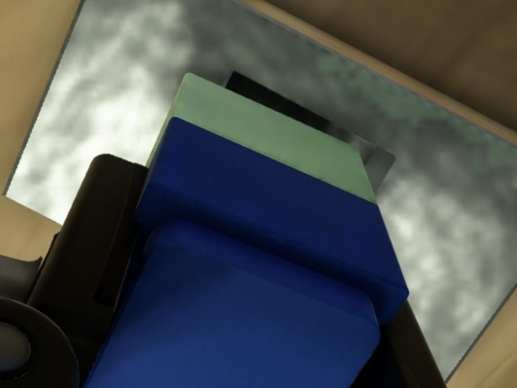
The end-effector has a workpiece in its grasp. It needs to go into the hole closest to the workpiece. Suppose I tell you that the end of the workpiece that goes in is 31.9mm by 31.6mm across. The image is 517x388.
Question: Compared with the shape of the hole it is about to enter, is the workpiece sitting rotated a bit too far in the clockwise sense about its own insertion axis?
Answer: No
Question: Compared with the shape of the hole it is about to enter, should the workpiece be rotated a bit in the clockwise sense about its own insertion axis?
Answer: Yes
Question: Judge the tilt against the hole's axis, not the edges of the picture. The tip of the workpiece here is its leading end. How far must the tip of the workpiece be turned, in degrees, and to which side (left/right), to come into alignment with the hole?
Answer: 7 degrees, right
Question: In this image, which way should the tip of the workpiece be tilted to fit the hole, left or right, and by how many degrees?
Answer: Right, 7 degrees
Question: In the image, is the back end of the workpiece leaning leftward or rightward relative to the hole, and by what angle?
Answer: Rightward, 7°
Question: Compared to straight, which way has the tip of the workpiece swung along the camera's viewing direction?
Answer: Toward the camera
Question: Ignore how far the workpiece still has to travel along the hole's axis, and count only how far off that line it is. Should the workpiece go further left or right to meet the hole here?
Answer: right
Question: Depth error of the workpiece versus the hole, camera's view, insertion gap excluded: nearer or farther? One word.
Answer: nearer
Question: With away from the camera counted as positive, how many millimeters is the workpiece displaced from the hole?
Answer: -1 mm
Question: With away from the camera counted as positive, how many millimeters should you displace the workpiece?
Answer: 1 mm
